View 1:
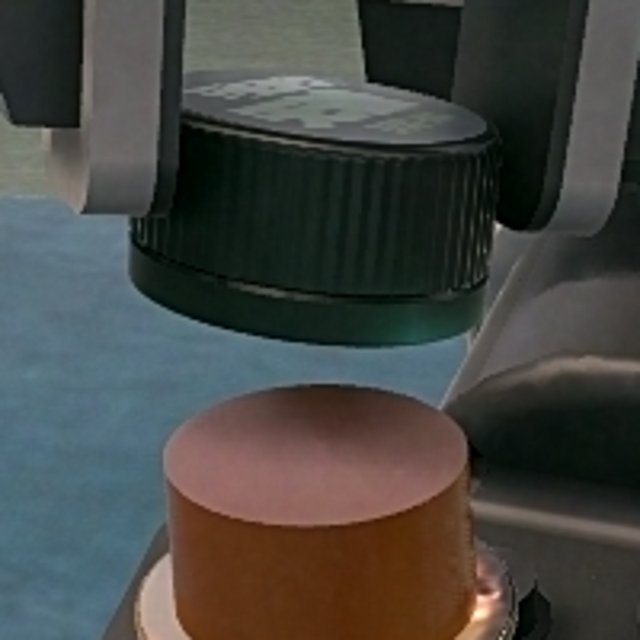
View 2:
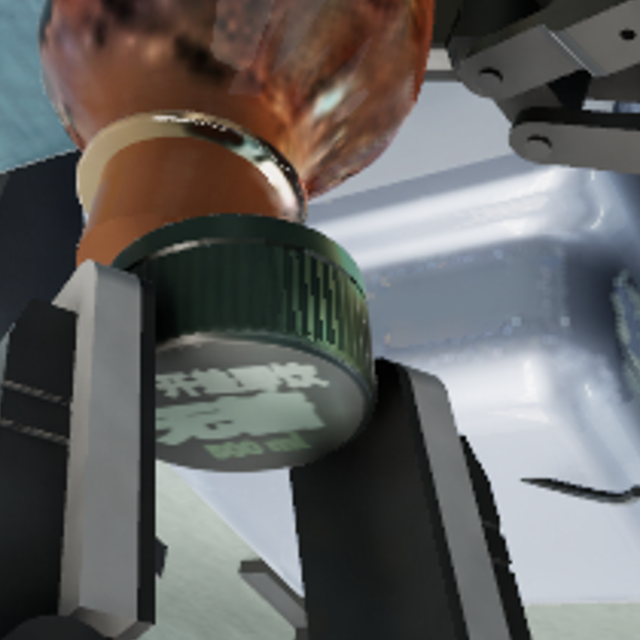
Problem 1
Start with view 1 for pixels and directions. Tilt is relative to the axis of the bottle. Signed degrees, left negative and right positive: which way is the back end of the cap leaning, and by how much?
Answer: +8°
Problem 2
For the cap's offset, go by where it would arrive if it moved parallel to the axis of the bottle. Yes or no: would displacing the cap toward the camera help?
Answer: Yes
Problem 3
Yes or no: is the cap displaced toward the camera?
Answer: No
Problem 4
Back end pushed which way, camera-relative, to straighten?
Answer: Toward the camera.
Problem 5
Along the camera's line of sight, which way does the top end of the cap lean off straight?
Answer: Away from the camera
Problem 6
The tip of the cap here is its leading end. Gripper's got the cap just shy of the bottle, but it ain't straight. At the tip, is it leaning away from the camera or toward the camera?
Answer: Toward
